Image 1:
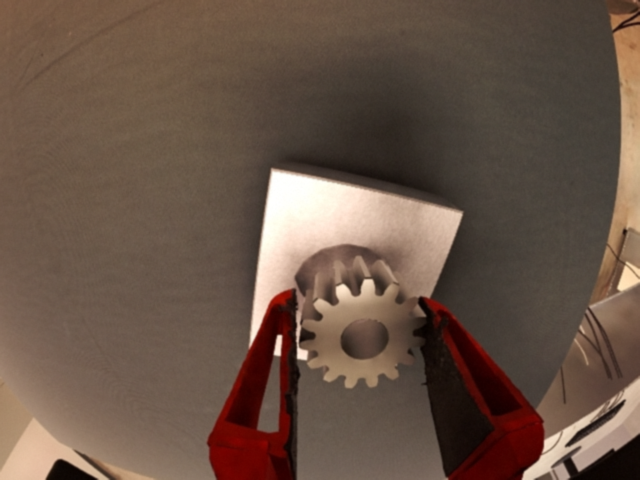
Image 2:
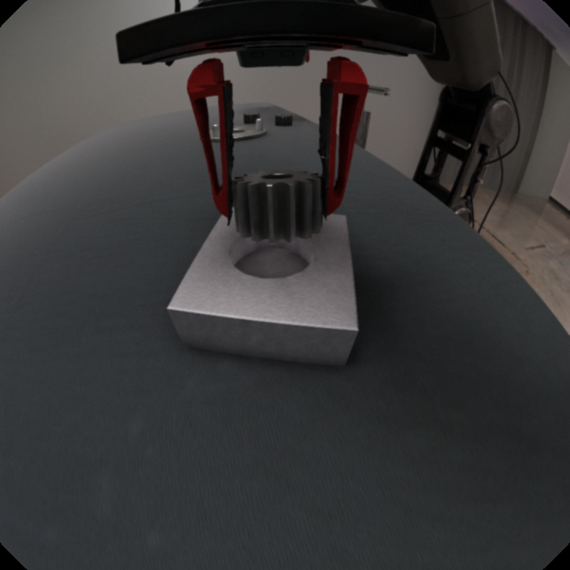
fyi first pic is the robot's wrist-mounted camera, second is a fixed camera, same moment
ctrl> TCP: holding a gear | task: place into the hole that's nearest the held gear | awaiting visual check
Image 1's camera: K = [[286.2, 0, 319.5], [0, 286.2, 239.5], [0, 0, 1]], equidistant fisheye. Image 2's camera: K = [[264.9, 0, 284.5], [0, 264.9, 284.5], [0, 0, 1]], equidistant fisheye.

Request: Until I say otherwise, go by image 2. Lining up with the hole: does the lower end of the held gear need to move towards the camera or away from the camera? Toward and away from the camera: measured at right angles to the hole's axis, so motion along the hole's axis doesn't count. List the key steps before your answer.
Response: Image 2: leading end at (279, 227), hole at (271, 249)
Image 1: leading end at (356, 306), hole at (344, 291)
Let g be the gap along the axis, d the offset away from image 2's camera, and s the offset to the right in image 2
s ≈ 4.0 mm
In image 2 it looks 11.1 mm out along the axis: 0.81 g + 0.59 d - 0.01 s = 11.1
In image 1 it looks 6.9 mm out along the axis: 0.55 g - 0.82 d + 0.18 s = 6.9
Solving: g = 12.9 mm, d = 1.1 mm
Final answer: towards

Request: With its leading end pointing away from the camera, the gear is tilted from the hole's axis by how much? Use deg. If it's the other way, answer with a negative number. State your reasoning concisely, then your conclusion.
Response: If it were straight, the gear would be seen about 59° from end-on
It's seen about 70° from end-on
Its rear end leans 70 - 59 = 11° away from the camera, so its leading end points towards the camera
Final answer: -11

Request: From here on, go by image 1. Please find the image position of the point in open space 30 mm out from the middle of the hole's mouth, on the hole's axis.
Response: (350, 337)

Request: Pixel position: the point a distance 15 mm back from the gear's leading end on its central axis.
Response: (361, 324)

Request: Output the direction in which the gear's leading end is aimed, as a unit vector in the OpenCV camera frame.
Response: [0.02, -0.20, 0.98]

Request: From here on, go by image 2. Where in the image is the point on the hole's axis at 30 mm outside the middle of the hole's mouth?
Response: (270, 196)

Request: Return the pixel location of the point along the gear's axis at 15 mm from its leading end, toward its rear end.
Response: (278, 197)

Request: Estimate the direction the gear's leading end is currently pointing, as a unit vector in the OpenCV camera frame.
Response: [0.03, 0.84, 0.54]

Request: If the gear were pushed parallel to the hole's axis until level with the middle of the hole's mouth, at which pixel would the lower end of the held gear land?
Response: (279, 248)

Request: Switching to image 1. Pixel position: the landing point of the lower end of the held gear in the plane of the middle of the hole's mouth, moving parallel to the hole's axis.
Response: (353, 289)

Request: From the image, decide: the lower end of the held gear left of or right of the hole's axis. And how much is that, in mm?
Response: 4.2 mm right

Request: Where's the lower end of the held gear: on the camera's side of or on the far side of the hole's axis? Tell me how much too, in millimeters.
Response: 0.1 mm to the camera's side
